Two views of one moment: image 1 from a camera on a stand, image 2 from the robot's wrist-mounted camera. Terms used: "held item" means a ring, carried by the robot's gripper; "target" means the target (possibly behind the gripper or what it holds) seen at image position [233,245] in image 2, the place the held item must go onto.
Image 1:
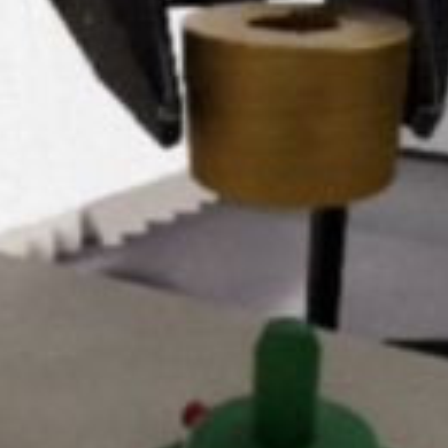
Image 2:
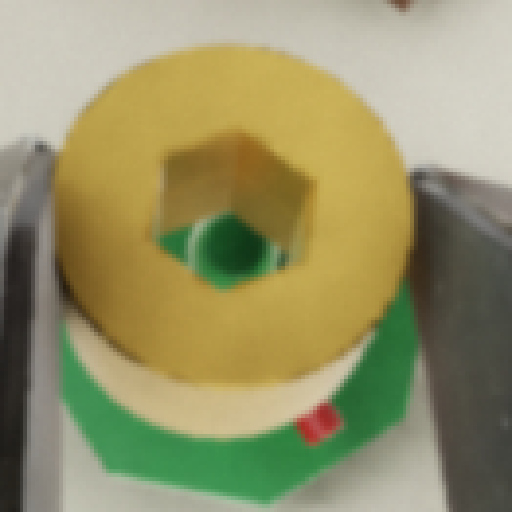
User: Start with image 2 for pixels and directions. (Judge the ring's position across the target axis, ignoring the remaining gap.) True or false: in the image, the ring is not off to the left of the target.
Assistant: False

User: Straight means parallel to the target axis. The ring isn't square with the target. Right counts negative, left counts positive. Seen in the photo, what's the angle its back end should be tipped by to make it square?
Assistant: 3°

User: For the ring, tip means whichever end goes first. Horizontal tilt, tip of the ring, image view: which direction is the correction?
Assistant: Right

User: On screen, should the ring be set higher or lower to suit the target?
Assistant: higher

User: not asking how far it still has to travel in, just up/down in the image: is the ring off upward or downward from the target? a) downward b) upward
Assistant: a

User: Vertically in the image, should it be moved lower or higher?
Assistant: Higher

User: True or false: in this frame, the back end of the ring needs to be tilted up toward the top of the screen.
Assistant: False
